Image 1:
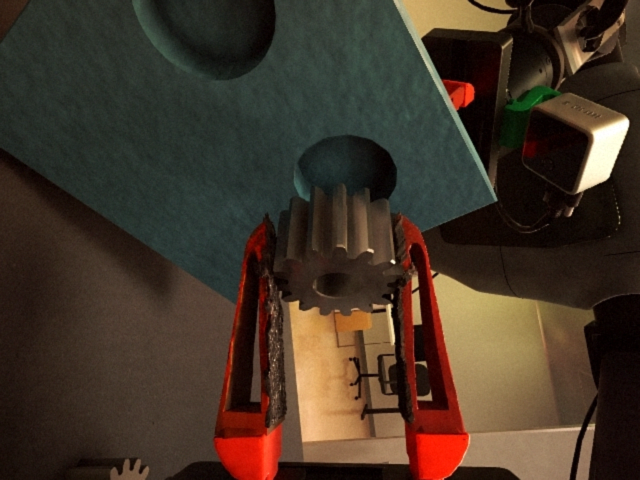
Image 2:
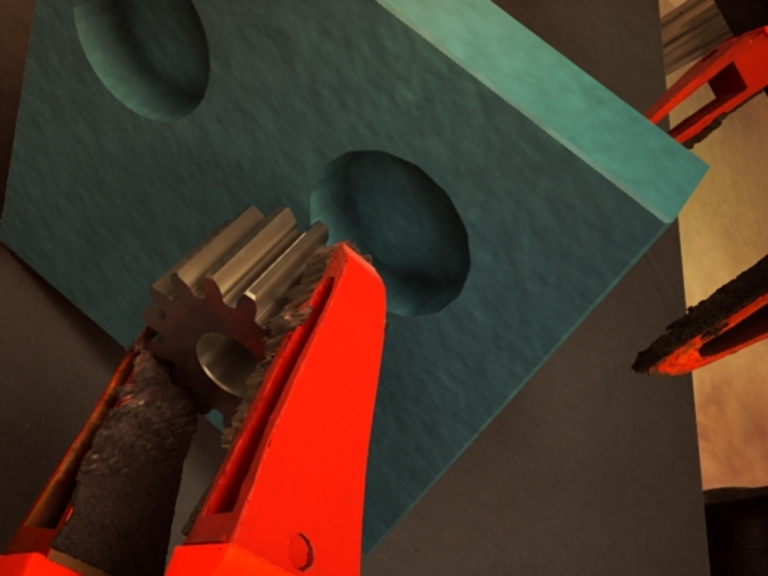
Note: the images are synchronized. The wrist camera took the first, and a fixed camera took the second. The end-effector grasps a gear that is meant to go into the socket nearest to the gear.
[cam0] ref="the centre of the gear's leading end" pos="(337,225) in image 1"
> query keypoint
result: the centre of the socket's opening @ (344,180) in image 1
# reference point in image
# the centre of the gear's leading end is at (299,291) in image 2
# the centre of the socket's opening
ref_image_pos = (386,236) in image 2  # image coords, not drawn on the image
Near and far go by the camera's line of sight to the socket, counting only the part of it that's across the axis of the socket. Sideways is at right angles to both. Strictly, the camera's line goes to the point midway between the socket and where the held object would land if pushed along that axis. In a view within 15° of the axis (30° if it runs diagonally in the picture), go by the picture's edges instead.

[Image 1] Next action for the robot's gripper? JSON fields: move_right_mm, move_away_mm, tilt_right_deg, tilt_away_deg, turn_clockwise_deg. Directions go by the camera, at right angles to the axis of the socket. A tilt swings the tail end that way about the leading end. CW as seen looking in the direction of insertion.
{"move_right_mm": 2.6, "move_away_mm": 2.7, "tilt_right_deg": -1, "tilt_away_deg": -5, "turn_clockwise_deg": 0}
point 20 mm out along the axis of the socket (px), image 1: (344,213)
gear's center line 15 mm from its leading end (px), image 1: (337,260)
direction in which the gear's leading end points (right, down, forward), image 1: [0.03, -0.78, 0.62]
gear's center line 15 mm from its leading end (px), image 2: (260,333)
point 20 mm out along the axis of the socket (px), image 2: (339,278)
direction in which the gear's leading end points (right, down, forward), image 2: [0.46, -0.56, 0.69]
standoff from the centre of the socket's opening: 29.8 mm
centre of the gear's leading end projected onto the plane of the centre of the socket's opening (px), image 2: (373,228)
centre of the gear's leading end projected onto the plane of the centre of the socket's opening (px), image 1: (338,175)

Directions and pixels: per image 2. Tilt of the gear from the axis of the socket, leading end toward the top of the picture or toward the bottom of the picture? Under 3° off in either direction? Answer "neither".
up

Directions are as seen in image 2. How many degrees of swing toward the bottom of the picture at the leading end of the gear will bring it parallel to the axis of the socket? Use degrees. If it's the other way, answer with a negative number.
5
